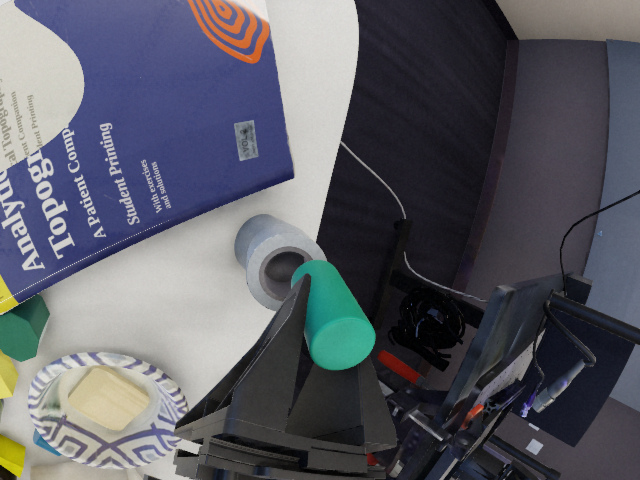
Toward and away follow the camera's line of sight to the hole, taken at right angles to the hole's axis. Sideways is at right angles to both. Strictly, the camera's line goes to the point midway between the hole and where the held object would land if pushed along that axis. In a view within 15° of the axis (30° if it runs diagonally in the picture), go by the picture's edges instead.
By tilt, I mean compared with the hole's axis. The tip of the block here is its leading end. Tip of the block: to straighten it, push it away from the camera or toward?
Away

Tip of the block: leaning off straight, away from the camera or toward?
Toward

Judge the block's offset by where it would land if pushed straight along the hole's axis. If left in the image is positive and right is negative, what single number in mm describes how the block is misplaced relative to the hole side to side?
-12.8 mm
